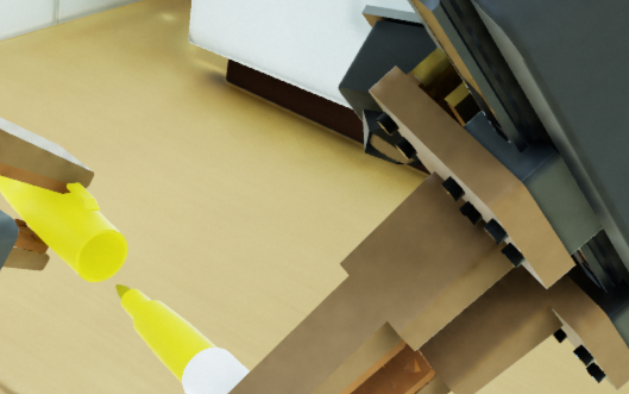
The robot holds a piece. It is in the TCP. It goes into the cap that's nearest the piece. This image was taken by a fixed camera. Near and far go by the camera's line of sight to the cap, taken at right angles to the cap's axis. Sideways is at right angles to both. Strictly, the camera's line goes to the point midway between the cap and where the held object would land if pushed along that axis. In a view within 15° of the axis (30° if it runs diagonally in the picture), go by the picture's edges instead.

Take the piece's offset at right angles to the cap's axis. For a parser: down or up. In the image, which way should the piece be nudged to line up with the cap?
up

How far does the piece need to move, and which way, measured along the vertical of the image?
2.3 mm toward the top

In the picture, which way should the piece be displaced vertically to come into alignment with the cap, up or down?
Up

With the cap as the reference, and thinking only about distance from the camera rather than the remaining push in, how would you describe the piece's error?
Further from the camera than the target

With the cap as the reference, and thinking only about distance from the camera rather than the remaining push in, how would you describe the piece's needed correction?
Closer to the camera

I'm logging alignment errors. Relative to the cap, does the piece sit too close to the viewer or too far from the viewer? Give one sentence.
It sits too far from the viewer.
